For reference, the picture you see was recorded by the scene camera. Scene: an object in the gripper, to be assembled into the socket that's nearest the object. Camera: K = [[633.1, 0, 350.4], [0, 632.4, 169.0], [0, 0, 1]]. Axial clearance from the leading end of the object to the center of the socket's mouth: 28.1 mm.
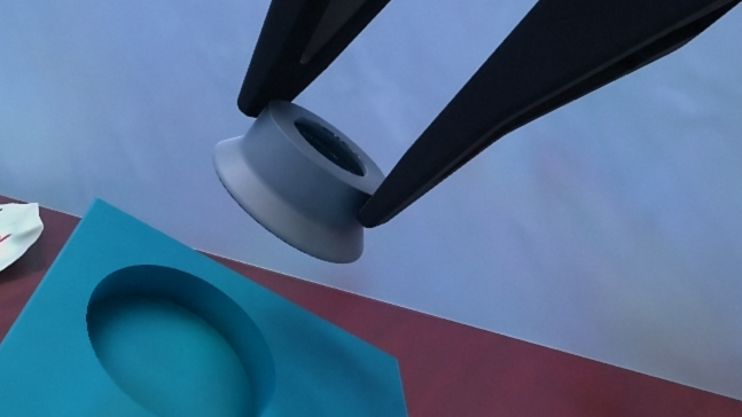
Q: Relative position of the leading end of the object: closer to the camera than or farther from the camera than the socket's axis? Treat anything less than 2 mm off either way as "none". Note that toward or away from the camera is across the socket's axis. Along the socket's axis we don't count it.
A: Farther

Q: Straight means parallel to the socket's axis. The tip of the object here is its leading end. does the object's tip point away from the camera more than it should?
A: no

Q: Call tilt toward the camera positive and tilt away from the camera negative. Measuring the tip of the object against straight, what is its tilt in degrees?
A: +2°
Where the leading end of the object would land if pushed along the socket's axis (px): (219, 291)
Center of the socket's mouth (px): (188, 340)
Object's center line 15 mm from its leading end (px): (331, 146)
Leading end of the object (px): (289, 200)
